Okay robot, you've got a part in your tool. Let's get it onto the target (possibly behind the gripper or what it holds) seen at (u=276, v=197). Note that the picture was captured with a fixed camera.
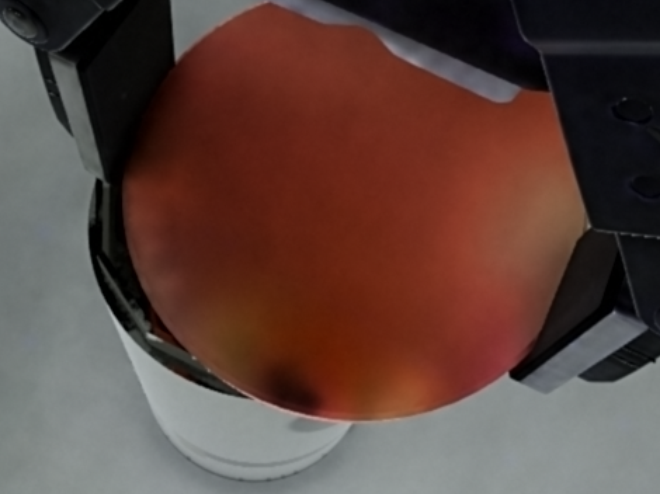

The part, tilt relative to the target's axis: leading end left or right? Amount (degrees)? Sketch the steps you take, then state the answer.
Leading end at [348, 203]
10 mm back along its center line: [353, 182]
If it were straight, that would be at [357, 176]
The difference has a component of 2.9 px left
At about 6.08 px/mm, that's 2.9 / 6.08 = 0.5 mm
Its upper end leans asin(0.5 / 10) = 3° that way, so its leading end points right
Final answer: 3° right
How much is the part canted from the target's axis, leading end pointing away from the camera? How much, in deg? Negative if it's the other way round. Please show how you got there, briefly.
If it were straight, the part would be seen about 27° from end-on
It's seen about 21° from end-on
Its upper end leans 27 - 21 = 6° towards the camera, so its leading end points away from the camera
Final answer: 6
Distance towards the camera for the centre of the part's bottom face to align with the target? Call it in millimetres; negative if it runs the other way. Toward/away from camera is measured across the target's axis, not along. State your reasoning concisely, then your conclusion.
Leading end at [348, 203], target at [276, 197]
Gap along the axis ≈ 8.0 mm
Pushed straight on, it lands at [342, 221]
Its miss has a component of 9.7 px towards the camera
Scale that way ≈ 4.81 px/mm
Offset = 9.7 / 4.81 = 2.0 mm
Final answer: -2.0
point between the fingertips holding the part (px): [327, 255]
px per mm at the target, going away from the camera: 4.8
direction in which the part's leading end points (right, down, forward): [0.02, 0.32, 0.95]
